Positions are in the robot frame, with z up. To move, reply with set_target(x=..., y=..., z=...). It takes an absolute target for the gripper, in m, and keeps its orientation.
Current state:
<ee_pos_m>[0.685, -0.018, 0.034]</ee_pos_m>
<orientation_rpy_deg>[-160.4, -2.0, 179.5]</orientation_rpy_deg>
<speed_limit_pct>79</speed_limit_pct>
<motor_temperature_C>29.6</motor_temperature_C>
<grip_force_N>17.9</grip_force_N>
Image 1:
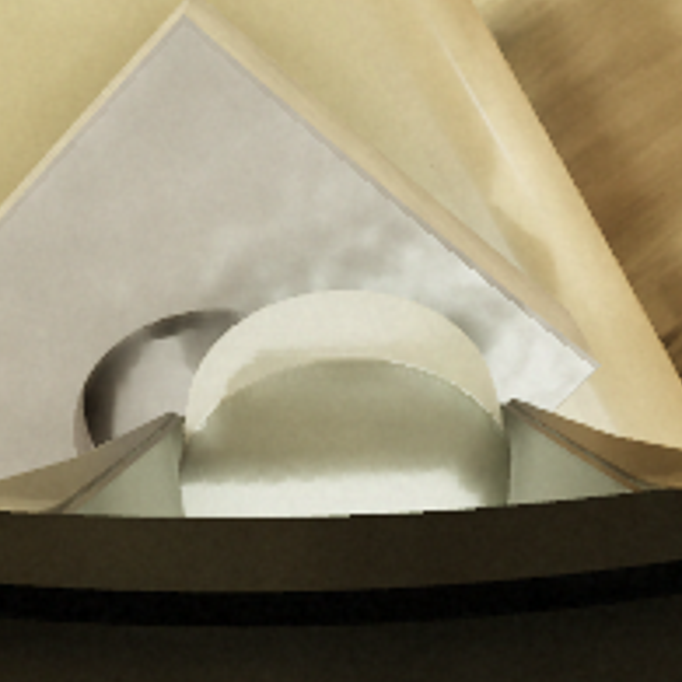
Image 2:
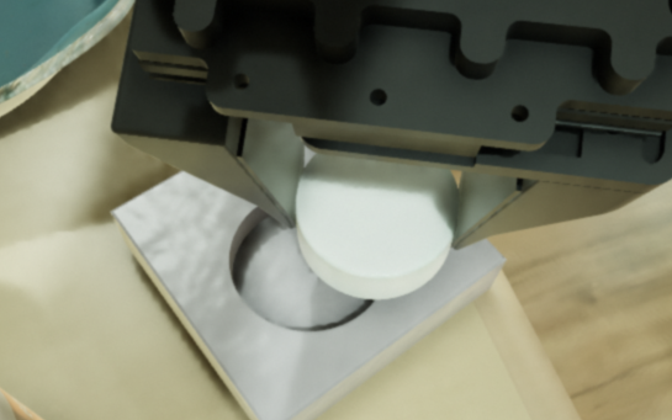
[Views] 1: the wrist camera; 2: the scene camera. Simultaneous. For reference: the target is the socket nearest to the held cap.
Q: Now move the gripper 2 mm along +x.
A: set_target(x=0.687, y=-0.018, z=0.034)
